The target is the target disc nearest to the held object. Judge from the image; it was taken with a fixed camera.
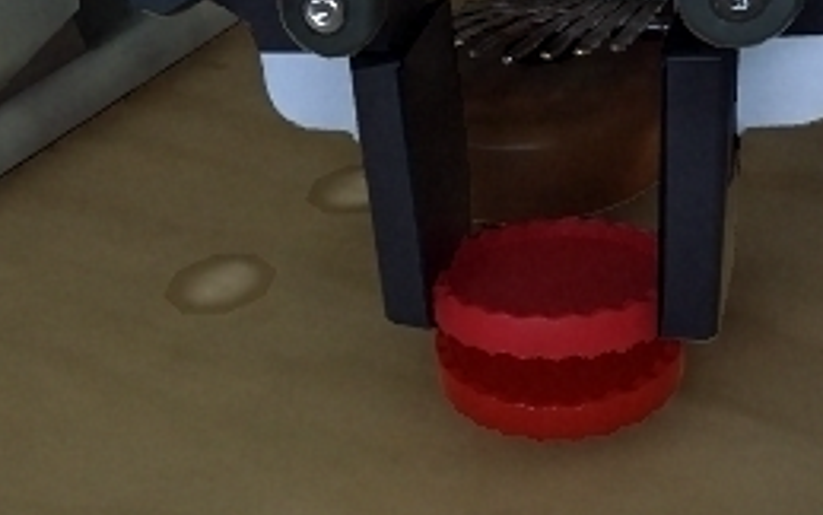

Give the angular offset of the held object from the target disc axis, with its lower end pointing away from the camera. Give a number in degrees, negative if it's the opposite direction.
-9
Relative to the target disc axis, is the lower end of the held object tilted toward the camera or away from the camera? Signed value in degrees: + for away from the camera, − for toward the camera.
-9
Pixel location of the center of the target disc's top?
[556, 330]
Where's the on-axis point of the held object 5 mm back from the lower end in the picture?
[554, 269]
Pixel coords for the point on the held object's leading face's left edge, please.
[431, 310]
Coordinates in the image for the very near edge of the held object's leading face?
[558, 362]
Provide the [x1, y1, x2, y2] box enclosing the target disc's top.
[436, 264, 684, 405]
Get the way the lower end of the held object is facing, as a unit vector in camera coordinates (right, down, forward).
[0.14, 0.87, 0.48]
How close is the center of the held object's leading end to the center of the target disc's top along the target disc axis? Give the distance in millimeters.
4.2 mm
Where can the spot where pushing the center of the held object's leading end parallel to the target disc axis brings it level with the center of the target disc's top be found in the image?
[556, 332]
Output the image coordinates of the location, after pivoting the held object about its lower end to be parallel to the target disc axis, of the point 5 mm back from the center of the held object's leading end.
[554, 272]
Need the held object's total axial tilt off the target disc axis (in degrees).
9°
